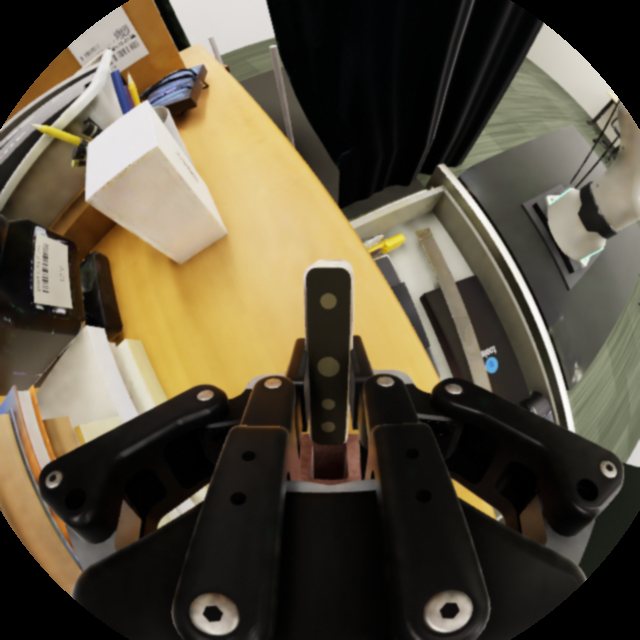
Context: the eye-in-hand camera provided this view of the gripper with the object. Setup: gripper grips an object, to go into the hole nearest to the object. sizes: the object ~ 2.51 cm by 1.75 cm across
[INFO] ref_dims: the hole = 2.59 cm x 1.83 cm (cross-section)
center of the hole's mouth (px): x=329, y=460
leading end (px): x=329, y=429
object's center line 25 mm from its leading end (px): x=330, y=388
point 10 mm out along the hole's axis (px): x=329, y=447
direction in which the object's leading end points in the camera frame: [0.01, 0.95, 0.31]
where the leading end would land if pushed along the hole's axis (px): x=329, y=448
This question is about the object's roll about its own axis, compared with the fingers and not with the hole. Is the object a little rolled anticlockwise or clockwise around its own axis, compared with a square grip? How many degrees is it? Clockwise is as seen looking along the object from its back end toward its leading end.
clockwise, 5°
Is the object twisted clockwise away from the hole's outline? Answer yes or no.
Yes
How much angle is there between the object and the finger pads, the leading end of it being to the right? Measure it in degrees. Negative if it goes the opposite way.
-1
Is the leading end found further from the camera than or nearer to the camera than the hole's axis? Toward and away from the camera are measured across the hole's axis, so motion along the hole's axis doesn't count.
further
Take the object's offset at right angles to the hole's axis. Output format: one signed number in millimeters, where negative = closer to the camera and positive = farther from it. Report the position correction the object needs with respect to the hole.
-8
